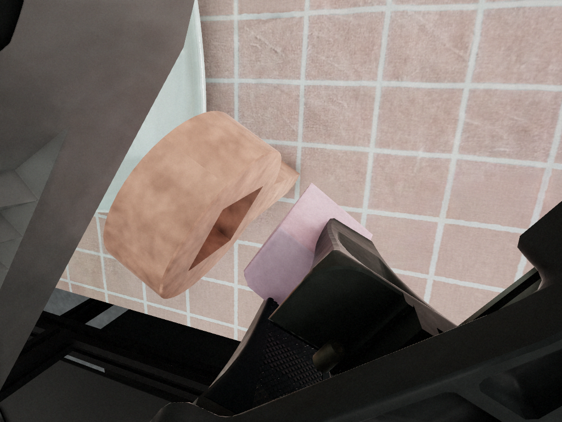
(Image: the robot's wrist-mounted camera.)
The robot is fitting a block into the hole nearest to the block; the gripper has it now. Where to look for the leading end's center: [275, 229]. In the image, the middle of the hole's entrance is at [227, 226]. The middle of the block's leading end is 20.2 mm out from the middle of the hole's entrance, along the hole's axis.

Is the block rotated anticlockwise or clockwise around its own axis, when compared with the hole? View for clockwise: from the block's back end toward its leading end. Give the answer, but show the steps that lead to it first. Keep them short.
Across its leading end, its midline runs from [255, 254] to [297, 200]
Matched to the hole, that would run from [253, 257] to [300, 197]
So it's rolled about 10° anticlockwise
Answer: anticlockwise

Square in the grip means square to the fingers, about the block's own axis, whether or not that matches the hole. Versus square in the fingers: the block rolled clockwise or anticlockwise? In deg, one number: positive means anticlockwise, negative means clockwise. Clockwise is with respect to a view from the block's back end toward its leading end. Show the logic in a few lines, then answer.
Across its leading end, its midline runs from [255, 254] to [297, 200]
Square in the fingers, that would run from [252, 258] to [300, 197]
So it's rolled about 11° anticlockwise
Answer: 11

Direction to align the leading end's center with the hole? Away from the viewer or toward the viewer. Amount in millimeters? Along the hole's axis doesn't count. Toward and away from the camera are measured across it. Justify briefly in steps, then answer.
Leading end at [275, 229], hole at [227, 226]
Gap along the axis ≈ 20.2 mm
Pushed straight in, it lands at [237, 199]
Its miss has a component of 8.9 px toward the viewer
Scale that way ≈ 0.54 px/mm
Offset = 8.9 / 0.54 = 16.5 mm
Answer: 16.5 mm away

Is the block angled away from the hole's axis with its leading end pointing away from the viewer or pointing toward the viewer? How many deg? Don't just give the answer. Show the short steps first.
If it were straight, the block would be seen about 83° from end-on
It's seen about 91° from end-on
Its back end leans 91 - 83 = 8° away from the viewer, so its leading end points toward the viewer
Answer: 8° toward
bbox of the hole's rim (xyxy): [187, 186, 263, 271]
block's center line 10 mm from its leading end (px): [294, 244]
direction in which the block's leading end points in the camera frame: [-0.79, -0.61, 0.01]
